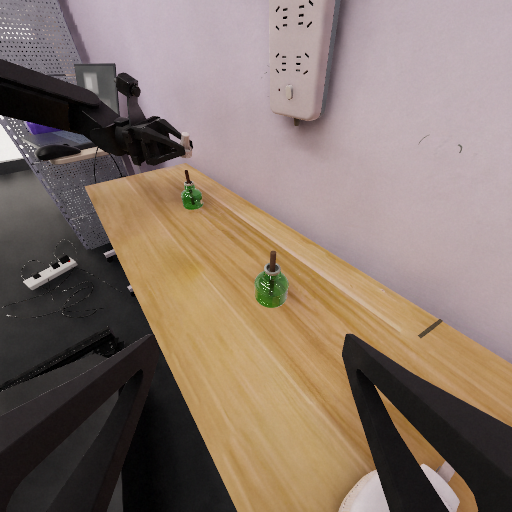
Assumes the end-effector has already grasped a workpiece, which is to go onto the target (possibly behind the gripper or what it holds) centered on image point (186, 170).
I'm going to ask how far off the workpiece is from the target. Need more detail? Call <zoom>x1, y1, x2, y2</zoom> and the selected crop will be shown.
<zoom>130, 120, 230, 220</zoom>
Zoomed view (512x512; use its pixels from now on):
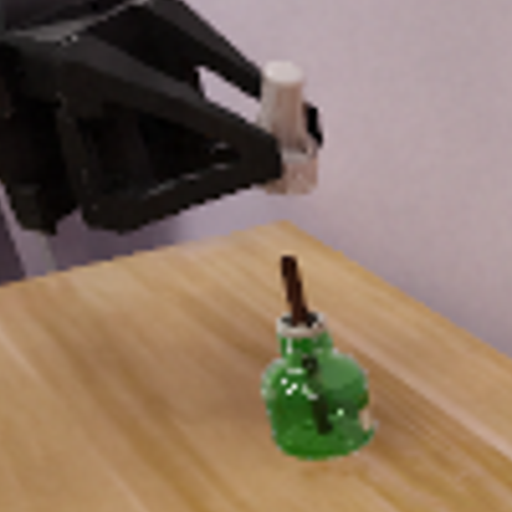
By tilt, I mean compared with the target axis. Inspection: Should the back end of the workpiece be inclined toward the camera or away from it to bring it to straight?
The back end should be inclined 16° away from the camera.
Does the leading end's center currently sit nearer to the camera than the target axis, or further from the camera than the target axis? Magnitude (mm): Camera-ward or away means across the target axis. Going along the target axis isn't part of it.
Unclear from this view: probably between 11 mm nearer and 14 mm further. I'd look again from closer, or from another side.
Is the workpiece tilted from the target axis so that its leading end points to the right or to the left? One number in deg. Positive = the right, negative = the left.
-14
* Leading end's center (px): (279, 174)
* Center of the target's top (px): (287, 258)
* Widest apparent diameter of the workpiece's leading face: 79 px
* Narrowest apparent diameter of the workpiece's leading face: 40 px
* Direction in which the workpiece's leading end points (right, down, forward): [-0.30, 0.57, 0.76]
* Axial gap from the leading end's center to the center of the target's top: 31 mm
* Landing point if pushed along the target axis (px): (296, 253)
